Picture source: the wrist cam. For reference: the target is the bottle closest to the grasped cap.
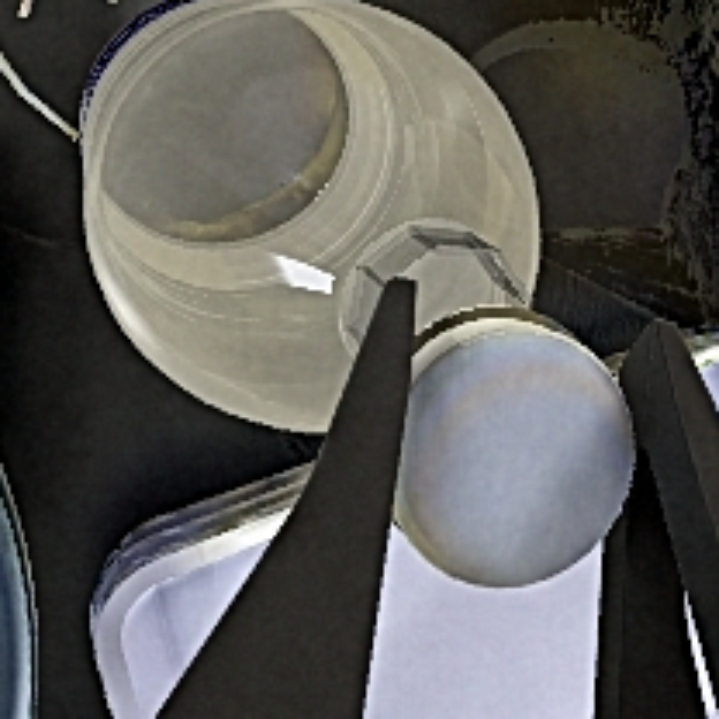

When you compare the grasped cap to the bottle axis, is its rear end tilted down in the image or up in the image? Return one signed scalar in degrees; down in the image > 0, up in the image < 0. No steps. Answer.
-13
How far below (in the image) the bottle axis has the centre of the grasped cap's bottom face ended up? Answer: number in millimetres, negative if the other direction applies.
9
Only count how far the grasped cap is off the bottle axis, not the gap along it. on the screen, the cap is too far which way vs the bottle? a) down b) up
a
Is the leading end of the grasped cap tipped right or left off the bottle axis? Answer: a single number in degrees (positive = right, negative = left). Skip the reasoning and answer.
10
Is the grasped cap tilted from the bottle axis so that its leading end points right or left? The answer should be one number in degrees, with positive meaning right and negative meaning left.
10
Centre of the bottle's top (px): (454,327)
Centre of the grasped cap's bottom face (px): (491,431)
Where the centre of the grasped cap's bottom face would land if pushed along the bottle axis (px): (448,385)
